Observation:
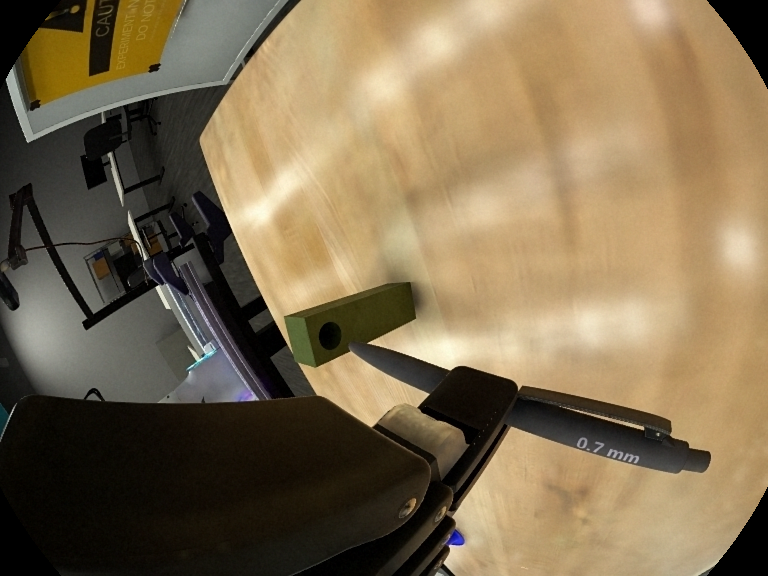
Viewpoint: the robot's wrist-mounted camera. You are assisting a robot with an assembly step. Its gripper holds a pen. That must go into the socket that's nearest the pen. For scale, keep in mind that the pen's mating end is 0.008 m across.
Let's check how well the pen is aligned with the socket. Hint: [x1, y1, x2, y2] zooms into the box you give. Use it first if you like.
[300, 280, 410, 390]
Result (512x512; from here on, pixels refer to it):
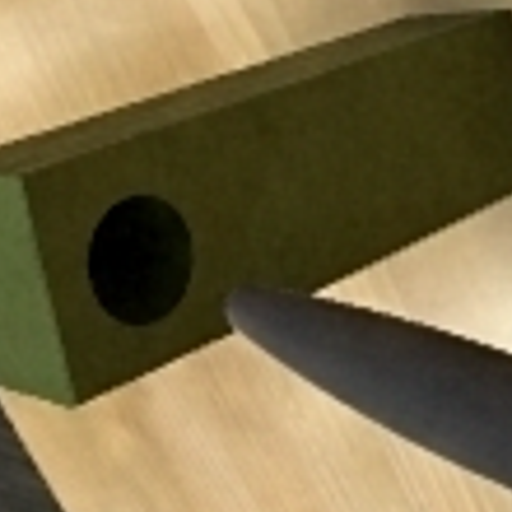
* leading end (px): (239, 304)
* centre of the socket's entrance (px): (142, 260)
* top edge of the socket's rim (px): (151, 194)
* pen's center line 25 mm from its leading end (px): (438, 387)
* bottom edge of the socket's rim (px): (133, 326)
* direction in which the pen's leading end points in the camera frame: [-0.72, -0.14, 0.68]
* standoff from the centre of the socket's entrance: 1.25 cm
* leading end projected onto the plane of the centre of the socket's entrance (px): (157, 292)
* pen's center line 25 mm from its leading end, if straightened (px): (443, 332)

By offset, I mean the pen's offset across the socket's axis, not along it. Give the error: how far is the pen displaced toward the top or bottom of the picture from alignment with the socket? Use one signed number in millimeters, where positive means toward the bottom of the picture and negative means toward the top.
+2.9 mm

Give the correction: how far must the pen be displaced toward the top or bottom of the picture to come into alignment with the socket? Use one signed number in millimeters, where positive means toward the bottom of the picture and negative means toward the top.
-2.9 mm

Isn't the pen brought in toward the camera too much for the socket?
No

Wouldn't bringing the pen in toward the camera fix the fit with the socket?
Yes

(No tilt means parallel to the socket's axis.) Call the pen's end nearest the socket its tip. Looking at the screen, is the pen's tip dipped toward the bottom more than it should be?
No

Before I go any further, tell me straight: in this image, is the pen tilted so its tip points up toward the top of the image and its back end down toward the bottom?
Yes
